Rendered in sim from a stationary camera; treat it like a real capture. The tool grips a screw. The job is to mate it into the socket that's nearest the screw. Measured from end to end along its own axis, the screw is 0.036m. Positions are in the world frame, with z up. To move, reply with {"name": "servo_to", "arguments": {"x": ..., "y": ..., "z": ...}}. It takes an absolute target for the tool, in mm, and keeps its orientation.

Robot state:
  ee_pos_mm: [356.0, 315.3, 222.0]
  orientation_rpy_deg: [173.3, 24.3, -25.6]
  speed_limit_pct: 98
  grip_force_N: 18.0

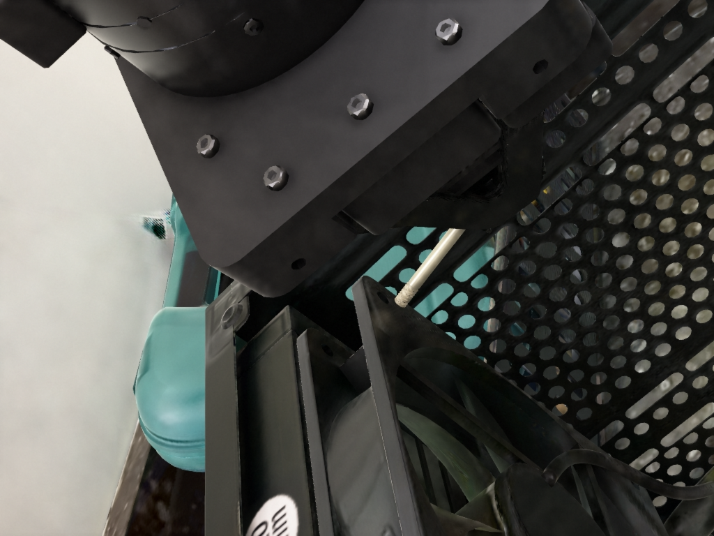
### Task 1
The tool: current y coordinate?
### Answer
315.3
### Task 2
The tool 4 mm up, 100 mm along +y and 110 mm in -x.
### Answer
{"name": "servo_to", "arguments": {"x": 246.0, "y": 415.3, "z": 226.0}}
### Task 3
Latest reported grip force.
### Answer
18.0 N
